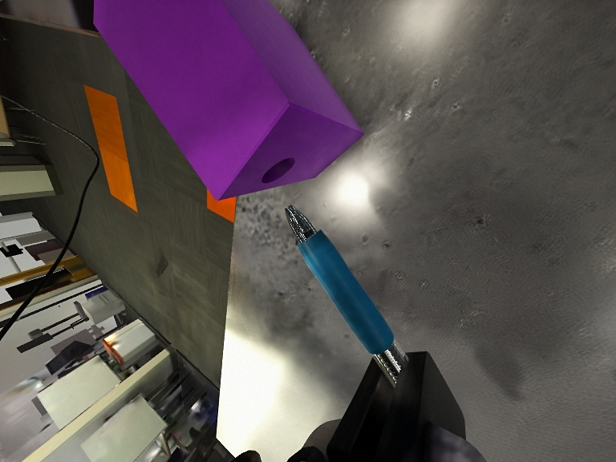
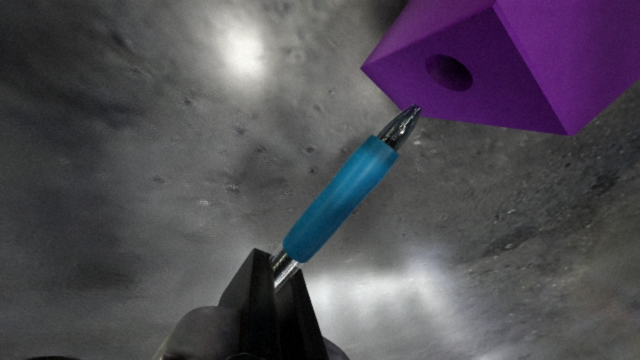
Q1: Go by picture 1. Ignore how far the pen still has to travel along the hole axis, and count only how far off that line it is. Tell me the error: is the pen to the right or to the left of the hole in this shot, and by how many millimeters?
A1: To the left, 4.2 millimeters
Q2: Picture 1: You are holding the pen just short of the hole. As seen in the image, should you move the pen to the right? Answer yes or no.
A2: Yes
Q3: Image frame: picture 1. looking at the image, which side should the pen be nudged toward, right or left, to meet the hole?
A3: right
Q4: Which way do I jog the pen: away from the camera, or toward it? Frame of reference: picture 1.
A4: away
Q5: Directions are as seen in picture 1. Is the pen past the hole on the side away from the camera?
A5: No
